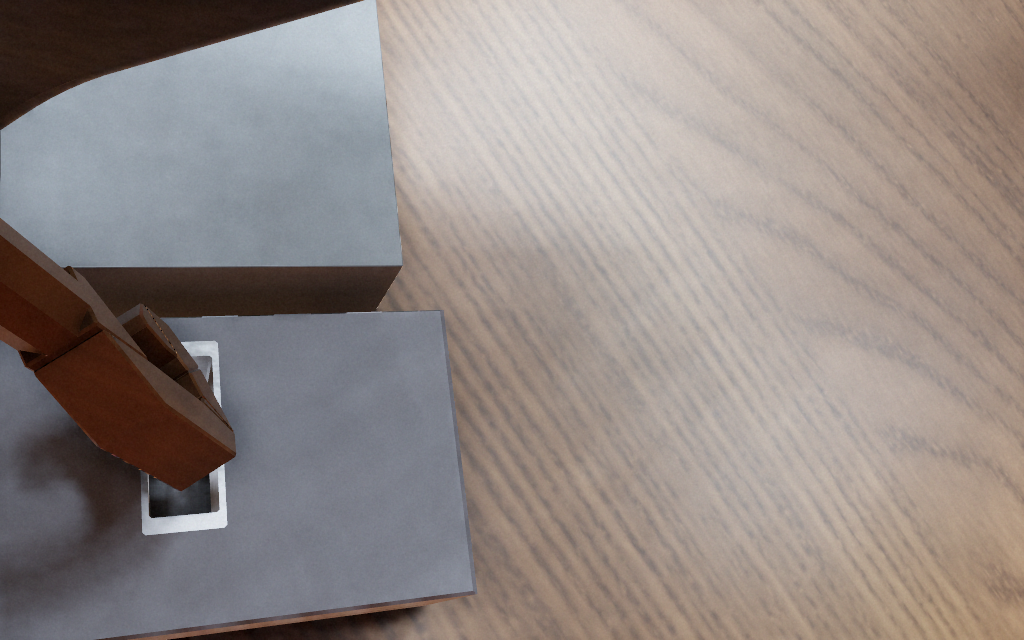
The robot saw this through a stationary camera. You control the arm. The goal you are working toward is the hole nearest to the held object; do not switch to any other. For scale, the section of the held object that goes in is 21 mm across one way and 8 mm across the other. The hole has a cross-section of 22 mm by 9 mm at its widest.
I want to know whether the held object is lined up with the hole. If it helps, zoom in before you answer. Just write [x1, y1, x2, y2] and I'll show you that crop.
[0, 40, 560, 600]
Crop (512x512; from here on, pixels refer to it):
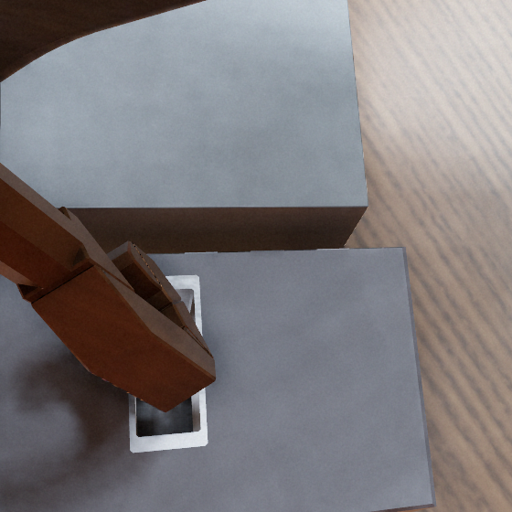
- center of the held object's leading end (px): [174, 345]
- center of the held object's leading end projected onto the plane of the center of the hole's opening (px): [172, 360]
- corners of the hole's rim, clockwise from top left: [131, 290], [193, 288], [201, 431], [136, 437]
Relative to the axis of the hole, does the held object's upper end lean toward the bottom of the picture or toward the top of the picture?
up
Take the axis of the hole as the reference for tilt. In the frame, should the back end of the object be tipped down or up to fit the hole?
down
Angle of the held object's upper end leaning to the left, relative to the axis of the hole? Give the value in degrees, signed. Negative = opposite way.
26
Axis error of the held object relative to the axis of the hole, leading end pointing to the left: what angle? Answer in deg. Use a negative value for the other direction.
-26
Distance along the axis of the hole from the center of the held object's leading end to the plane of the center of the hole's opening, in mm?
Unclear from nearly end-on: roughly 8 to 24 mm. A look from the side would settle it.
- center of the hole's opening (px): [166, 360]
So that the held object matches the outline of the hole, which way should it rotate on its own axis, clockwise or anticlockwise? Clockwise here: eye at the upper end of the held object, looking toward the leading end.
clockwise
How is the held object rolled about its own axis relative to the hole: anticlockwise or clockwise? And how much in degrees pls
24 degrees anticlockwise
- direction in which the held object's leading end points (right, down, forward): [0.13, 0.39, 0.91]
